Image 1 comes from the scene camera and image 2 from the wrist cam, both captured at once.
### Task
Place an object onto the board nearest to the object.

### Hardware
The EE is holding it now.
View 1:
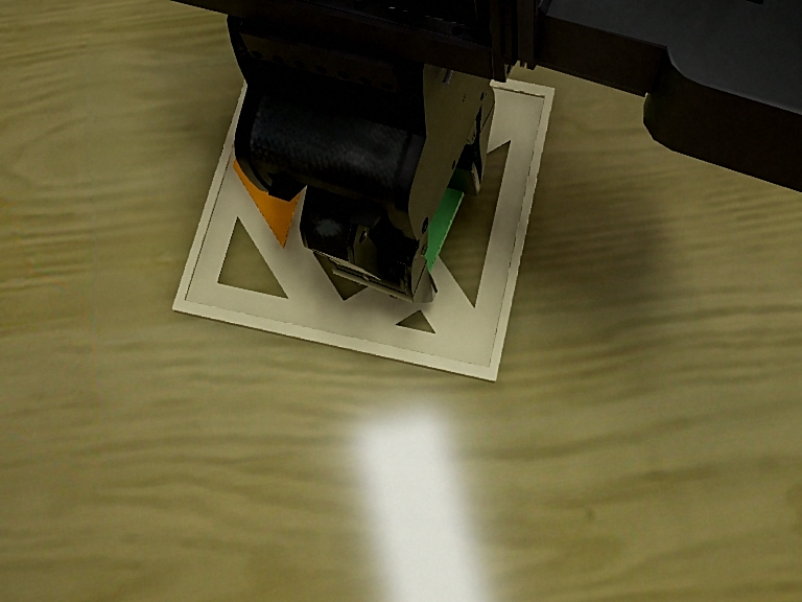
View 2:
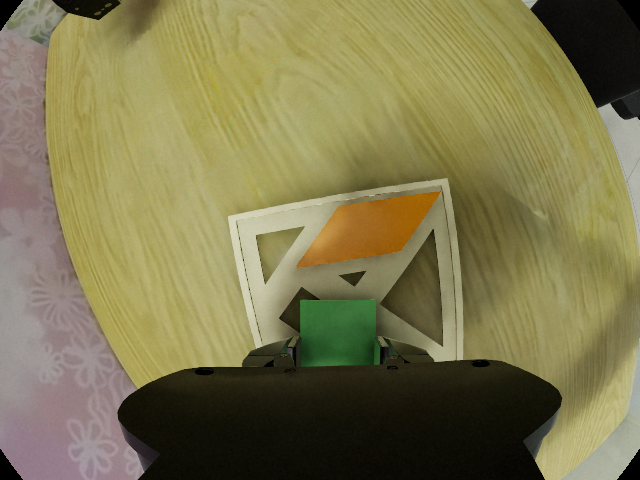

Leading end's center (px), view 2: (338, 336)

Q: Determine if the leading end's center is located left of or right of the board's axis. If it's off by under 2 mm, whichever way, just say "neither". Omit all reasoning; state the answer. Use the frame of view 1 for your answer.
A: Right

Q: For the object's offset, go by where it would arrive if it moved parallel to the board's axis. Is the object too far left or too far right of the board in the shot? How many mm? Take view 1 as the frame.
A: Right, 9.5 mm

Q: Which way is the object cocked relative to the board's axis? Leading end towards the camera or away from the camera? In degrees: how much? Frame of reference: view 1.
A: Towards, 5.8°
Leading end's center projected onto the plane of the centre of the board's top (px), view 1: (395, 231)
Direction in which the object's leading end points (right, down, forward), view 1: [0.18, 0.38, 0.91]

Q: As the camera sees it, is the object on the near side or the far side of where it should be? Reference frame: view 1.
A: the near side
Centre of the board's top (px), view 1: (370, 196)
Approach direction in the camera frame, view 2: [0.07, -0.06, 1.00]
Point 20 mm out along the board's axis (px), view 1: (369, 175)
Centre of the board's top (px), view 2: (356, 307)

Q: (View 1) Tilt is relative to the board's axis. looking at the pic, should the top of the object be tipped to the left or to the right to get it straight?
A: right

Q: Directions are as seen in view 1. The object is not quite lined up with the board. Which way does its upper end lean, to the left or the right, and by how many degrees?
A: To the left, 9.7°
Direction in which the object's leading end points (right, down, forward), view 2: [0.06, 0.14, 0.99]
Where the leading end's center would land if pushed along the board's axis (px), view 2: (338, 332)
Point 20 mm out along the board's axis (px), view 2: (358, 319)

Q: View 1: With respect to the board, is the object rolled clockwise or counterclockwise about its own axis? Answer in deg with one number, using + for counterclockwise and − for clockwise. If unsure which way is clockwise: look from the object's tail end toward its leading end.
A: -9.2

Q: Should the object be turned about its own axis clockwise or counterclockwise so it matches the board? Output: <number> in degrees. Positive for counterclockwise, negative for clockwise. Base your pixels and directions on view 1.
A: 9.2
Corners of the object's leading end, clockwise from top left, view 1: (368, 167), (464, 193), (424, 286), (327, 256)
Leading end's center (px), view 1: (395, 225)

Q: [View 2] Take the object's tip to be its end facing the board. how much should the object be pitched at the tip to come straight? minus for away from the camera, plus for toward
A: +11.1°

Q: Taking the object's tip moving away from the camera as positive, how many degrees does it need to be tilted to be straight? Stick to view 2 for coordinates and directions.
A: -11.1°
